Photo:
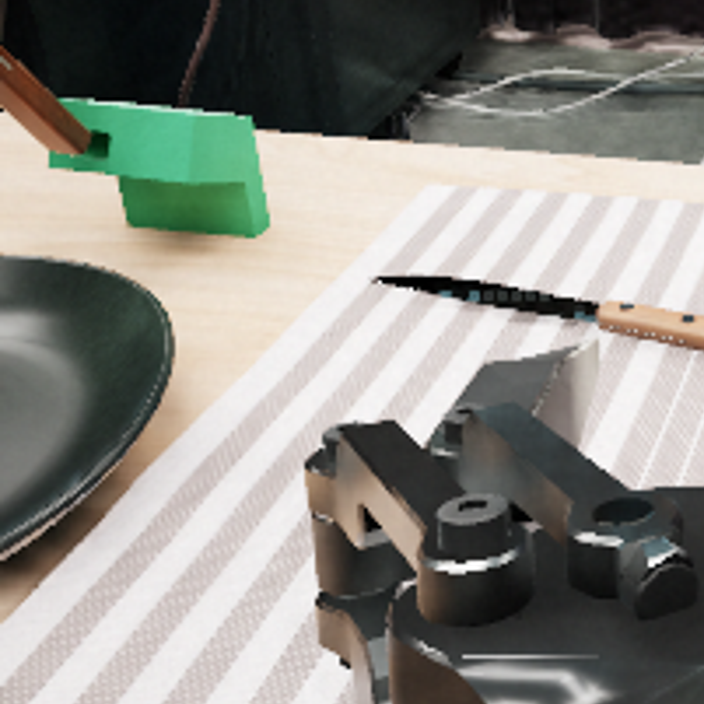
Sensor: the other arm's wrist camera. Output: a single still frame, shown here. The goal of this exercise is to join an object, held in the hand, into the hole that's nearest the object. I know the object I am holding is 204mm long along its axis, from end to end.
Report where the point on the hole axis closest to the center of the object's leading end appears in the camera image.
[68, 144]
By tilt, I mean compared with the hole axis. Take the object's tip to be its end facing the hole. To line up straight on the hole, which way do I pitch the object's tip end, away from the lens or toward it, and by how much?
Toward the lens, 9°
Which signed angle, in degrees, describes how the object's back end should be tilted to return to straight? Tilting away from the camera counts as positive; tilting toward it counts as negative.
+9°
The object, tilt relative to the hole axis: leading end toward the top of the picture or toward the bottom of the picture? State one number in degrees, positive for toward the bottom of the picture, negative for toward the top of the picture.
27
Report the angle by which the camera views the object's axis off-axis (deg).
38°
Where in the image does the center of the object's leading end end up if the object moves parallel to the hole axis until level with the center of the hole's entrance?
[89, 143]
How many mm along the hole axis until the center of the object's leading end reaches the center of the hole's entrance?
12 mm
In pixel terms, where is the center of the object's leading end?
[68, 142]
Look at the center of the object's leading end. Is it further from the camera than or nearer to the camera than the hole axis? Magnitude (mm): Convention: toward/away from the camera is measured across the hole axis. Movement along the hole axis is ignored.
0 mm
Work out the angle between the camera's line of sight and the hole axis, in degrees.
36°
